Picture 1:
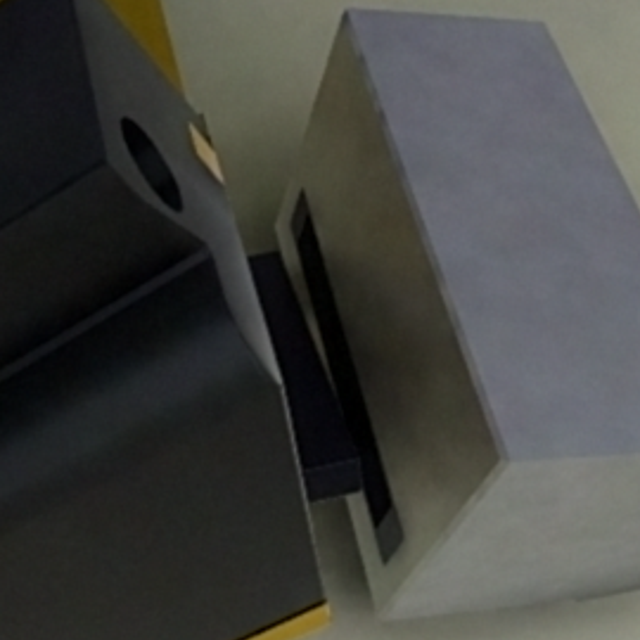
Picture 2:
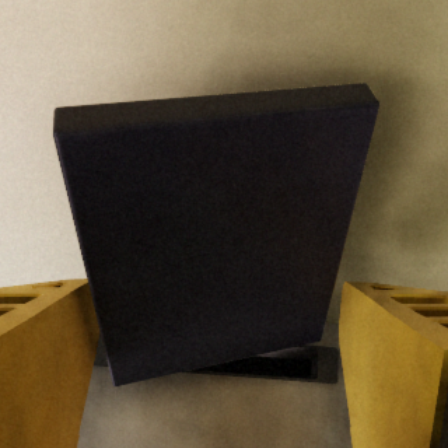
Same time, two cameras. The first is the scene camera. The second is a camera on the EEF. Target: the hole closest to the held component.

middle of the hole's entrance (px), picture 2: [216, 356]
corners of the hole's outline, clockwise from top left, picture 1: [308, 211], [392, 505], [375, 531], [297, 244]
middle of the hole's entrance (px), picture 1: [339, 360]

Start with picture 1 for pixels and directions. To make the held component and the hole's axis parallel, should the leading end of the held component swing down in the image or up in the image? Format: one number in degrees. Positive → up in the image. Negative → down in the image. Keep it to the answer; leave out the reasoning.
-10

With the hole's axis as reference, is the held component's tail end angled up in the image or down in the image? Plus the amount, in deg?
10° down

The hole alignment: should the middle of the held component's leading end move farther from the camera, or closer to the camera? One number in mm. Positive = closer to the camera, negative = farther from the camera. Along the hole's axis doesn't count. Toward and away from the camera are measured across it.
0.9
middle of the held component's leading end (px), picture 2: [220, 351]
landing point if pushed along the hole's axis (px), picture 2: [220, 354]
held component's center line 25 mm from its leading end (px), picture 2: [222, 288]

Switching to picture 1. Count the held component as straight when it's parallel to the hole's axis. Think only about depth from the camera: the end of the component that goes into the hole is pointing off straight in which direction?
Toward the camera

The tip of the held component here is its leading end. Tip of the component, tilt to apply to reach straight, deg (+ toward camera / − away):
-12°
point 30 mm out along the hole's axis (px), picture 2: [215, 318]
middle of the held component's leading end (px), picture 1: [317, 357]
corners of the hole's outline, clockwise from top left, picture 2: [114, 332], [318, 349], [317, 379], [107, 363]

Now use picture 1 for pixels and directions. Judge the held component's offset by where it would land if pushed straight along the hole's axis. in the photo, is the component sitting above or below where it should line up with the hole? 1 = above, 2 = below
1

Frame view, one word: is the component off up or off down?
up

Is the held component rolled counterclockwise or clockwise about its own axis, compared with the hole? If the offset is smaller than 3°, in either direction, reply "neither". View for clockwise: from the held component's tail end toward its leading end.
counterclockwise
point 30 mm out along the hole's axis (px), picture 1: [120, 368]
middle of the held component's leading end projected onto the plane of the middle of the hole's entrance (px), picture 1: [337, 356]
